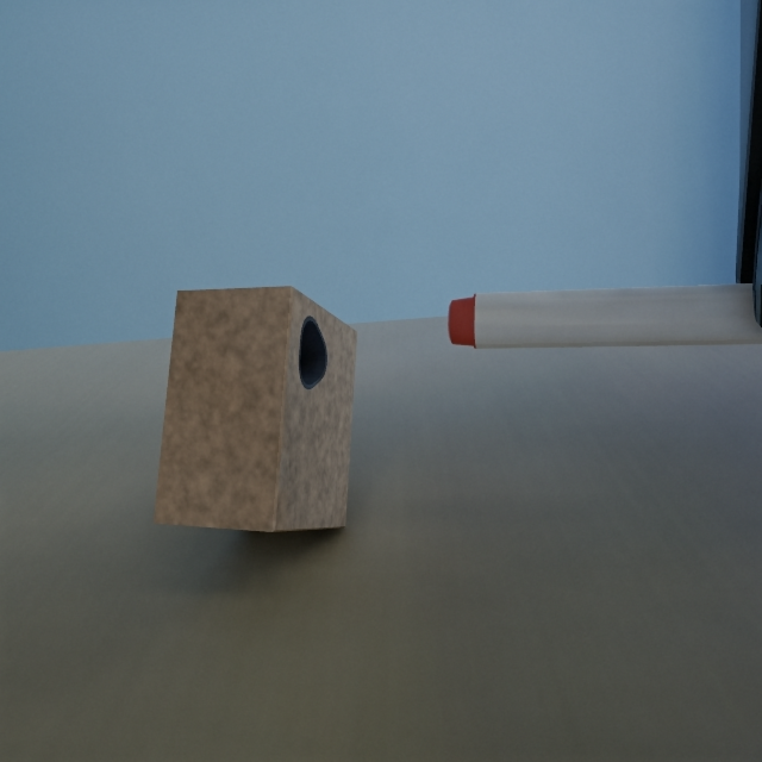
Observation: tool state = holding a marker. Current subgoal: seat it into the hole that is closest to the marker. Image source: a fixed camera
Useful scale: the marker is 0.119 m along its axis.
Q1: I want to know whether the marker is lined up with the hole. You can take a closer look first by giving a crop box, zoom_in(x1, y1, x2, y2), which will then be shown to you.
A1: zoom_in(270, 90, 690, 510)
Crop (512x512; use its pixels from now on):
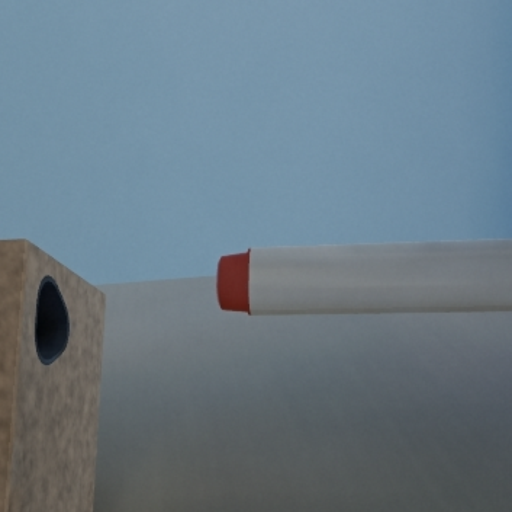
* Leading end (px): (219, 284)
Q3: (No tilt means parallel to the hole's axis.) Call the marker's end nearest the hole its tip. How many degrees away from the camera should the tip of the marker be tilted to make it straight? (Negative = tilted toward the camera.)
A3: 3°
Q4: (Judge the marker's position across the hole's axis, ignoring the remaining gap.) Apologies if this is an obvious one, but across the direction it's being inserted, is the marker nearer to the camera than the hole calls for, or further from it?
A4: further
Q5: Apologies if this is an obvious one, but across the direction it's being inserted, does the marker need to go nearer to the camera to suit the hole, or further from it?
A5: nearer
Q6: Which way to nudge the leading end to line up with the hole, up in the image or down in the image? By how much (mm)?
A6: Down, 7 mm
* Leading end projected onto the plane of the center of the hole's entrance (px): (58, 288)
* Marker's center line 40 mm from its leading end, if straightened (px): (450, 278)
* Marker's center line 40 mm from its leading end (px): (449, 278)
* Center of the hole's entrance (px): (51, 322)
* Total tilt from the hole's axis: 3°
